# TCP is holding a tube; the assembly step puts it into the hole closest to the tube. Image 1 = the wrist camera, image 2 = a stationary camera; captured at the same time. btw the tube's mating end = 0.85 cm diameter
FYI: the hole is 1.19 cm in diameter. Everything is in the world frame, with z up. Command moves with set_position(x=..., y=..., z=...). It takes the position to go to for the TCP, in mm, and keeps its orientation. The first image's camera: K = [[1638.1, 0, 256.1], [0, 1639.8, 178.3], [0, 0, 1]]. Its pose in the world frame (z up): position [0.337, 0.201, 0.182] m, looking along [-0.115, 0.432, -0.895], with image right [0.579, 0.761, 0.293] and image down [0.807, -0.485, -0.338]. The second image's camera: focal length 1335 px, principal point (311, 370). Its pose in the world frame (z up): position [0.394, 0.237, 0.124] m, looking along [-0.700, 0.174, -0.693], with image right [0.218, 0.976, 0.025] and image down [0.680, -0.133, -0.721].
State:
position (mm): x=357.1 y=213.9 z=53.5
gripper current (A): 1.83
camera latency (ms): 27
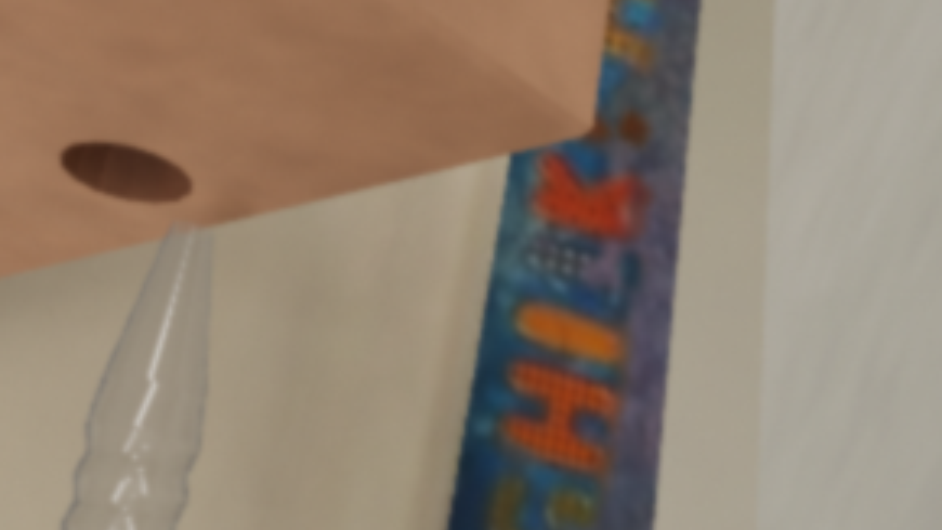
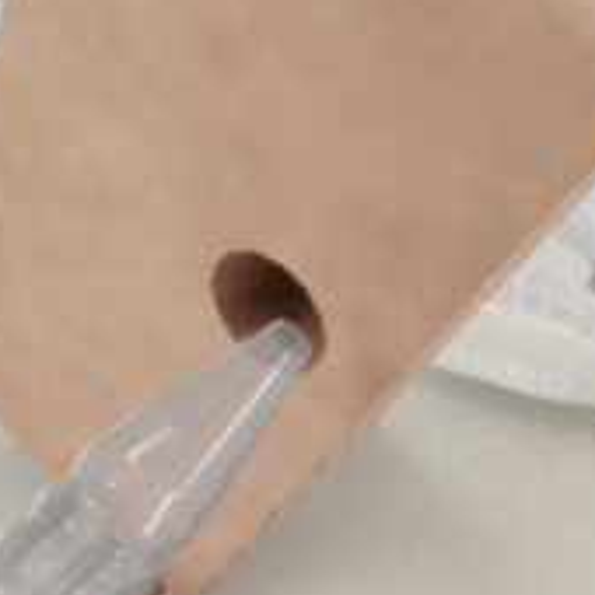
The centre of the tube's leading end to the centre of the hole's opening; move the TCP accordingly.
set_position(x=349.4, y=213.6, z=49.3)
